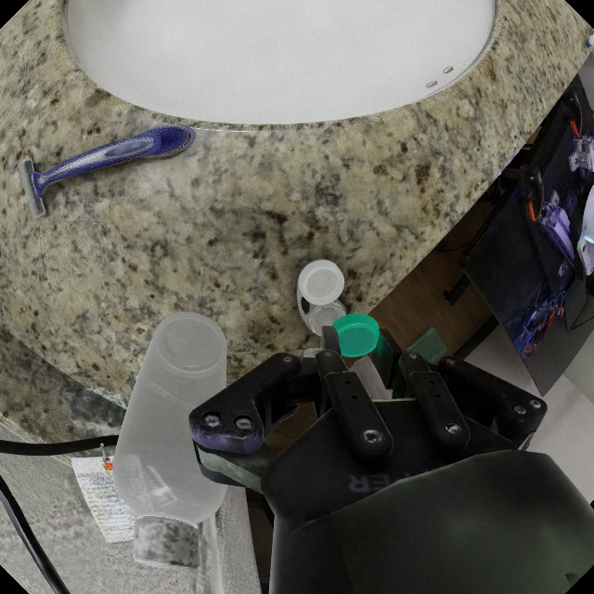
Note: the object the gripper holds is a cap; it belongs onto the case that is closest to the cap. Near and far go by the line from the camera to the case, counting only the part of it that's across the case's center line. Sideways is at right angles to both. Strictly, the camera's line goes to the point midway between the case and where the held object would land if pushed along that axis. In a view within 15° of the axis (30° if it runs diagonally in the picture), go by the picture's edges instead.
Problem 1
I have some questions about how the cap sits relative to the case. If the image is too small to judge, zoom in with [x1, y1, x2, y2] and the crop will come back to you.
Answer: [250, 230, 400, 380]
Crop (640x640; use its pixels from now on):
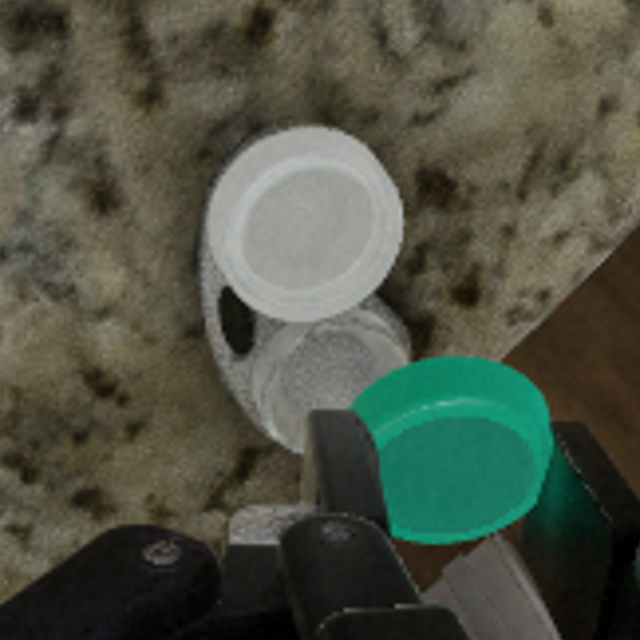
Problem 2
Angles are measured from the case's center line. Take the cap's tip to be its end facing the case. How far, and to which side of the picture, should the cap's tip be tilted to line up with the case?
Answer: 17° to the left
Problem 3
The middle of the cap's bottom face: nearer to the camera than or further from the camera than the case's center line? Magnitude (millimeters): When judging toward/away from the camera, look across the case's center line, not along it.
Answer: 9.6 mm nearer
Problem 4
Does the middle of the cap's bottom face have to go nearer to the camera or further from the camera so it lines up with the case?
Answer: further
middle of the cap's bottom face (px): [444, 435]
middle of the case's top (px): [337, 391]
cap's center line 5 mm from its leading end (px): [448, 459]
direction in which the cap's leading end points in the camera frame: [0.04, -0.62, 0.79]
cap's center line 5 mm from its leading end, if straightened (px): [457, 454]
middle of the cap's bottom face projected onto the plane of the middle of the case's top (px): [368, 319]
